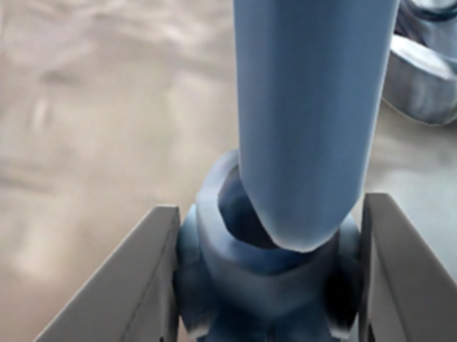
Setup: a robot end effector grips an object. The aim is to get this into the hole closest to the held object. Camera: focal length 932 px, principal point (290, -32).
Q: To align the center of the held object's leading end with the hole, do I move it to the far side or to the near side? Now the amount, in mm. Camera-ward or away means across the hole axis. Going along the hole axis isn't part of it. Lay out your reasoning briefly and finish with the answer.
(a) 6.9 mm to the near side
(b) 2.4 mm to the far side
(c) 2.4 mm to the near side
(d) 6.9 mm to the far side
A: Bottom at (299, 215), hole at (269, 200)
Gap along the axis ≈ 11.7 mm
Pushed straight in, it lands at (296, 266)
Its miss has a component of 65.0 px to the near side
Scale that way ≈ 9.45 px/mm
Offset = 65.0 / 9.45 = 6.9 mm
So: d
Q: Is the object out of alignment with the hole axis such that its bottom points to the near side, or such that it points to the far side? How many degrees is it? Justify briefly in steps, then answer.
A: If it were straight, the object would be seen about 25° from end-on
It's seen about 25° from end-on
Its top leans 25 - 25 = 0°
So: 0 deg
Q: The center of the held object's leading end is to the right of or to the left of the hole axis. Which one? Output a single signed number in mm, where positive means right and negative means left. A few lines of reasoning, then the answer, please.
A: Bottom at (299, 215), hole at (269, 200)
Gap along the axis ≈ 11.7 mm
Pushed straight in, it lands at (296, 266)
Its miss has a component of 29.7 px right
Scale that way ≈ 9.94 px/mm
Offset = 29.7 / 9.94 = 3.0 mm
So: +3.0
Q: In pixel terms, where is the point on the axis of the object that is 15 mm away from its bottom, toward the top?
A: (306, 129)
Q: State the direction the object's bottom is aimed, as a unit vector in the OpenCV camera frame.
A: [-0.02, 0.64, 0.77]
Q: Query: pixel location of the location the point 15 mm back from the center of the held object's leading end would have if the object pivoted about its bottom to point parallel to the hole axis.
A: (305, 131)
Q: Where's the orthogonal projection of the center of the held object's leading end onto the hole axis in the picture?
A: (269, 145)
